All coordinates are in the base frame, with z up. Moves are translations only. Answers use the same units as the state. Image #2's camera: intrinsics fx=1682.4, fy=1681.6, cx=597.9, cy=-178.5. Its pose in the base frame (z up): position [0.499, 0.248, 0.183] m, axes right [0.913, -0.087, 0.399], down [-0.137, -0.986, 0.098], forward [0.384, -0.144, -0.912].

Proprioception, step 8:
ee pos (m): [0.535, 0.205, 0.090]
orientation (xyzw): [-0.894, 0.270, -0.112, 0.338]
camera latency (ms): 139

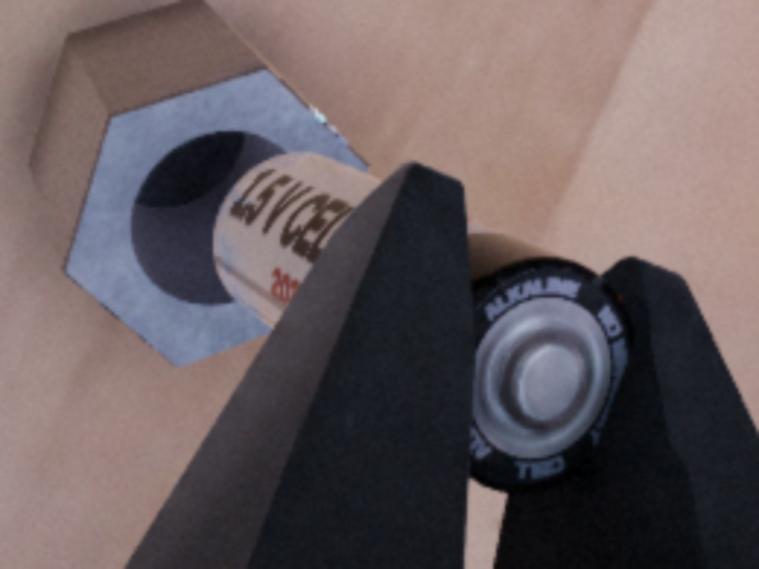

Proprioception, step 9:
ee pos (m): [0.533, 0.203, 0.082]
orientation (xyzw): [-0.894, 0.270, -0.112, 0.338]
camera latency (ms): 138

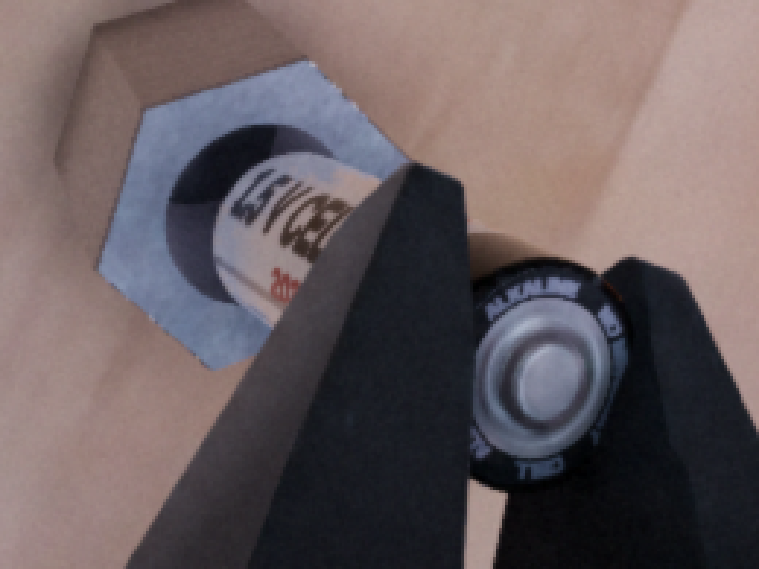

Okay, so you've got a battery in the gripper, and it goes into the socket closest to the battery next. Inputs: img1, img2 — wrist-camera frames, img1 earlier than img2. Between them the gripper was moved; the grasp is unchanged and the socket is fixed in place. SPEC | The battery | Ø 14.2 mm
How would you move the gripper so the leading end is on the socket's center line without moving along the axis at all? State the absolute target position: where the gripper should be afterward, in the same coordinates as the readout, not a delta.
[0.532, 0.202, 0.082]
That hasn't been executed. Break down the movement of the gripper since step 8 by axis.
[-0.002, -0.002, -0.008]
